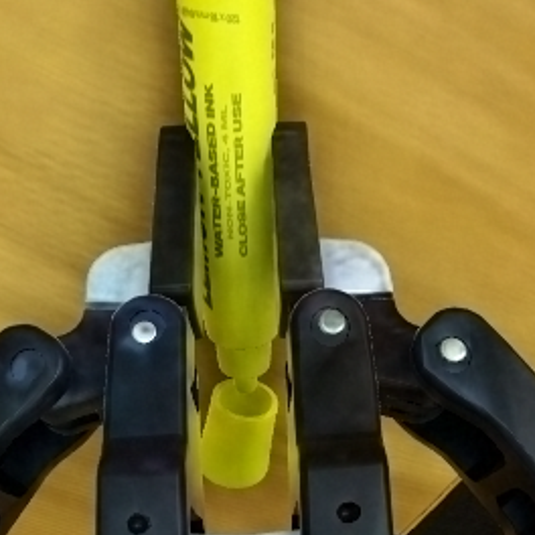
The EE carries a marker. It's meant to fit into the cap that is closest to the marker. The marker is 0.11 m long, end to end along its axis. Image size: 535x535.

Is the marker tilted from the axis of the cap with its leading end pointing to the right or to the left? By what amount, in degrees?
Right, 11.4 degrees
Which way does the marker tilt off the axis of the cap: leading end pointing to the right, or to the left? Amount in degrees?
Right, 11.4 degrees
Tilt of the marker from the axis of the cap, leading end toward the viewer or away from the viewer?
Away
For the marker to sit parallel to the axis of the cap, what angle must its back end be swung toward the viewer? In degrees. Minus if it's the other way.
-2.0
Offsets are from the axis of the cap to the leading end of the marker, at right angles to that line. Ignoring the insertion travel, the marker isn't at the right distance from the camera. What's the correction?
Bring it closer to the camera.
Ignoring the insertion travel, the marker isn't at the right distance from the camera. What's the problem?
It's too far from the camera.
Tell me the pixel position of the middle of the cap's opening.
[245, 398]
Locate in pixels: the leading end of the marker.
[246, 392]
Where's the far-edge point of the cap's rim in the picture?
[248, 381]
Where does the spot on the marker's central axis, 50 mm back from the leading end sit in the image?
[235, 204]
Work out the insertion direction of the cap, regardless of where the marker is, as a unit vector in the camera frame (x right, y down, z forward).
[-0.17, 0.93, 0.33]
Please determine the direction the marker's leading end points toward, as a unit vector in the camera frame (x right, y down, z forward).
[0.03, 0.94, 0.35]
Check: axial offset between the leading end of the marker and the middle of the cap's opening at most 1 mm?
Yes
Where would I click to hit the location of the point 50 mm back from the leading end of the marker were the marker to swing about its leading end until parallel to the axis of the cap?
[284, 206]
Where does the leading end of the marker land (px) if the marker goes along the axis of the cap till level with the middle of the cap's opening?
[246, 393]
